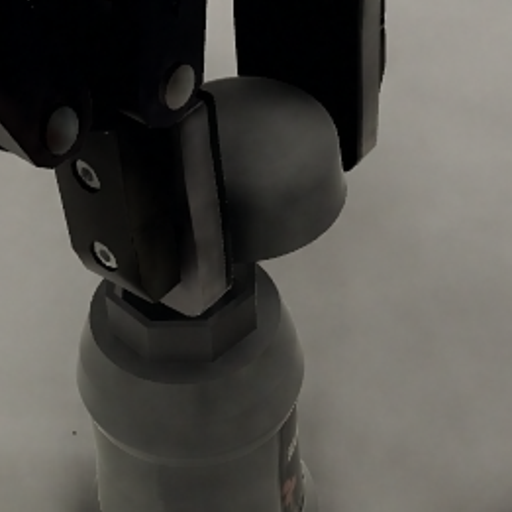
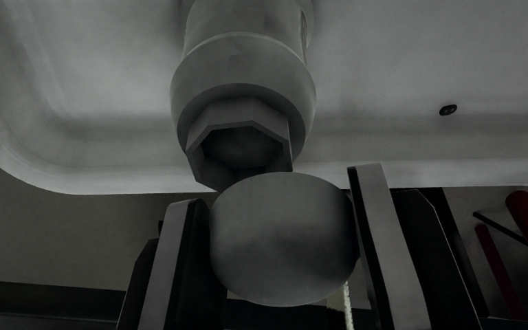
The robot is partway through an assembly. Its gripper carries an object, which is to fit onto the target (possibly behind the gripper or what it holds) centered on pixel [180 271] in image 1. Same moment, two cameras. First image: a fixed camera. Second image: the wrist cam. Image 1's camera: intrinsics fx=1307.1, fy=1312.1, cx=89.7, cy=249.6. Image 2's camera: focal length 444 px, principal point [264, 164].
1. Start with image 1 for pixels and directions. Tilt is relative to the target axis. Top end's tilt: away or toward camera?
away

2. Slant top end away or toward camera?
toward

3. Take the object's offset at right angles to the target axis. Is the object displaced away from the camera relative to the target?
Yes

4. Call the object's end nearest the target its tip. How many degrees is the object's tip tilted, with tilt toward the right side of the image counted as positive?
2°

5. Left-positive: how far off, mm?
-10.0 mm

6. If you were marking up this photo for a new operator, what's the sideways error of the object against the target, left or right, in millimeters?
Right, 10.0 mm
